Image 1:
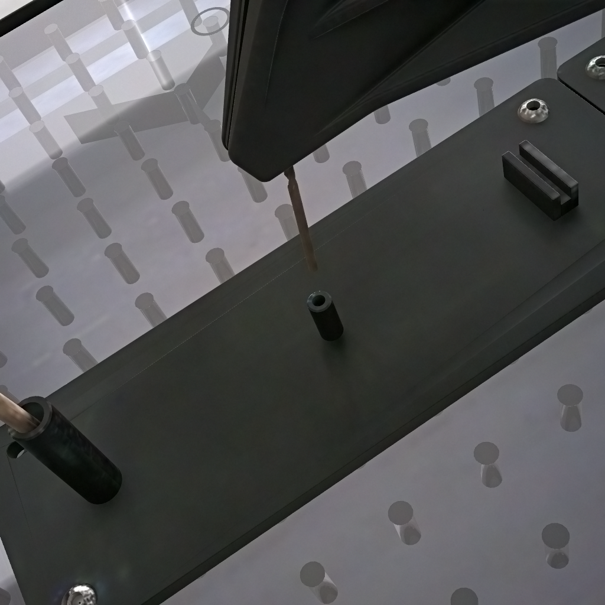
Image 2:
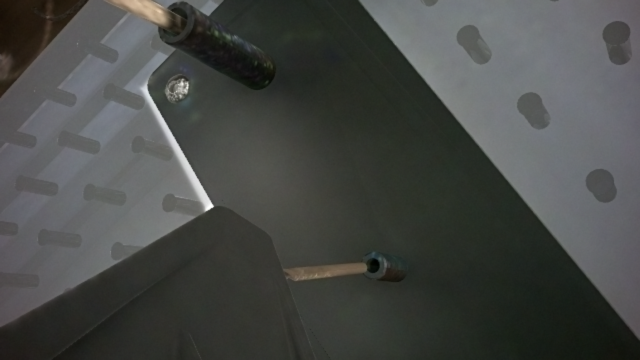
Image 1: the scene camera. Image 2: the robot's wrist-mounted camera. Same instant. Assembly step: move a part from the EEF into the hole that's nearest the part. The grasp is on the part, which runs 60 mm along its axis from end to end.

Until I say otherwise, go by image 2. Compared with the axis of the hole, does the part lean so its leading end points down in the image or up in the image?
Up
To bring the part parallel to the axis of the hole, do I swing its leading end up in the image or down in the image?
Down
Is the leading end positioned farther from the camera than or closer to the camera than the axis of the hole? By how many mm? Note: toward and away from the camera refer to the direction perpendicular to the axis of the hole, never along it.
2.3 mm closer
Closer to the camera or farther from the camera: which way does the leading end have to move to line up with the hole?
Farther
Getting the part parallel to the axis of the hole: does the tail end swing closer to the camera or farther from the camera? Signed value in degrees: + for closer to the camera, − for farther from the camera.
-1
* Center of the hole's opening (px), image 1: [318, 300]
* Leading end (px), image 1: [313, 268]
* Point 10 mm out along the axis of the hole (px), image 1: [309, 278]
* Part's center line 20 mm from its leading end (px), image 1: [300, 216]
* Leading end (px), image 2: [362, 267]
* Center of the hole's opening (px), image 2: [372, 265]
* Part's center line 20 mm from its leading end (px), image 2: [320, 272]
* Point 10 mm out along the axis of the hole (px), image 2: [354, 262]
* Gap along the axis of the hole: 10.7 mm
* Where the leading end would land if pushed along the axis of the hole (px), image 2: [381, 270]
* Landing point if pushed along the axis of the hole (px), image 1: [323, 293]
